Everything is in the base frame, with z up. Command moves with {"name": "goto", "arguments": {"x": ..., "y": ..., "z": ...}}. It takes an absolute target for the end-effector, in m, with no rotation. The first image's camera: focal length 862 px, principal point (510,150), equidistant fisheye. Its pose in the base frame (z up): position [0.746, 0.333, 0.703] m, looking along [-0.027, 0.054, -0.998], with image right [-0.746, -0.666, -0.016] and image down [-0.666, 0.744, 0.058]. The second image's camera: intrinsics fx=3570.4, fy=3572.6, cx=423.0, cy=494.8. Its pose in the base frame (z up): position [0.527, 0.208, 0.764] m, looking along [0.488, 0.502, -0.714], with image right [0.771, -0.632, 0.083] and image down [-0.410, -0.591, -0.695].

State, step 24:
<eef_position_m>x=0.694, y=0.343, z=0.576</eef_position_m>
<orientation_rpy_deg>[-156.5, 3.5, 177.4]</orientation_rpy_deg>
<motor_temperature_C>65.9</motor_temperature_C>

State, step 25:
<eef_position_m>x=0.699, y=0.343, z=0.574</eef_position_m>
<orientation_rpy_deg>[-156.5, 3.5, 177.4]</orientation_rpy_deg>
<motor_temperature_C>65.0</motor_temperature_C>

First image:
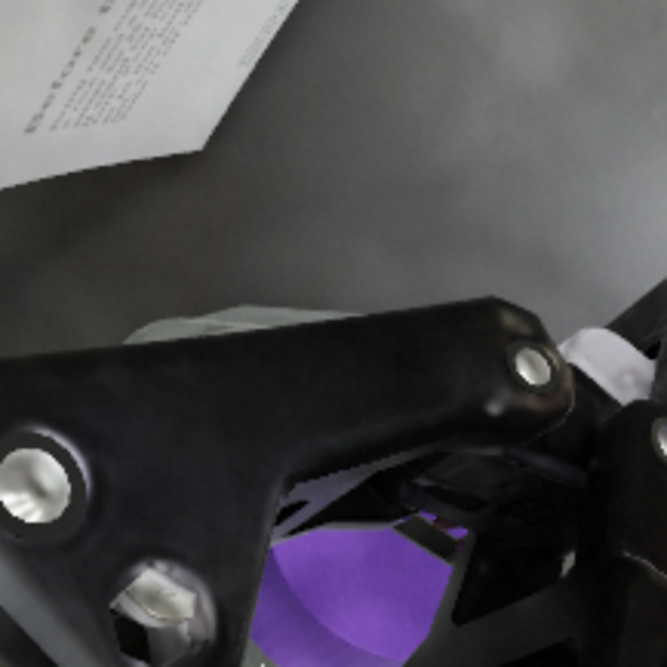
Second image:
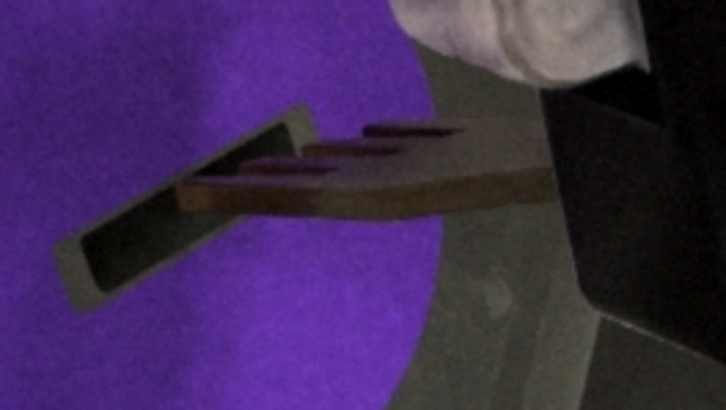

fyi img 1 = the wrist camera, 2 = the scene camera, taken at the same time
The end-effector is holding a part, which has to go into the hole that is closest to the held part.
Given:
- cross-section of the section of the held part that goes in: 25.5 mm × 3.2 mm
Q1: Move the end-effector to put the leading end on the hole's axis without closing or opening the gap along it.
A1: {"name": "goto", "arguments": {"x": 0.699, "y": 0.340, "z": 0.570}}
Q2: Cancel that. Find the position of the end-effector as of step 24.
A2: x=0.694, y=0.343, z=0.576
